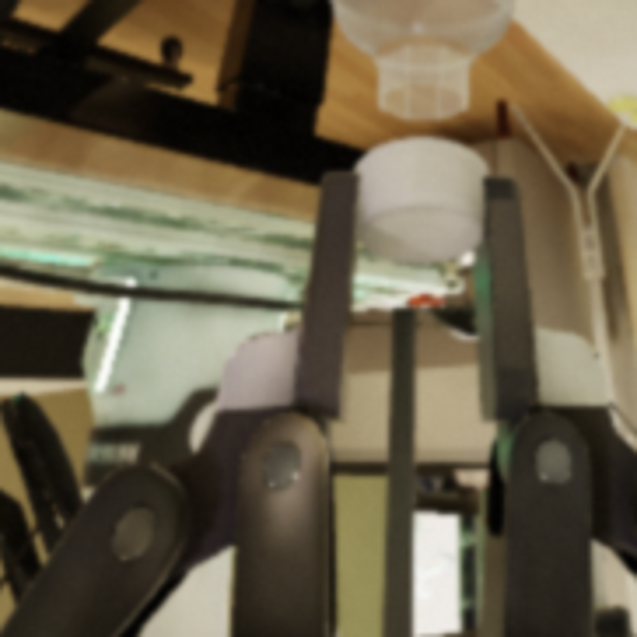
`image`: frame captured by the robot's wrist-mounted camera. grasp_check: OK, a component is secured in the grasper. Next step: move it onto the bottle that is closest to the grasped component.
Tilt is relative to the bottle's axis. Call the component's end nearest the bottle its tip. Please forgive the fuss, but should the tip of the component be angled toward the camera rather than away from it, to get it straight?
Yes
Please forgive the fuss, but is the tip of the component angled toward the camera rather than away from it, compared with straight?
No
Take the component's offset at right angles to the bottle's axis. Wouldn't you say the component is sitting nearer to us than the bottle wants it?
Yes
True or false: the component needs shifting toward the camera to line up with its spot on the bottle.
False
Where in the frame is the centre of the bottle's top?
(423, 102)
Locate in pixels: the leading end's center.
(421, 175)
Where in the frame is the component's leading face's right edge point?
(487, 175)
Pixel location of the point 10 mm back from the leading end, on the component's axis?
(420, 221)
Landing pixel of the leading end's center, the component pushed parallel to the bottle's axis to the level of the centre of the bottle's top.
(422, 94)
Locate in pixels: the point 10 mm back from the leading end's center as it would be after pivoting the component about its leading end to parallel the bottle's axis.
(420, 225)
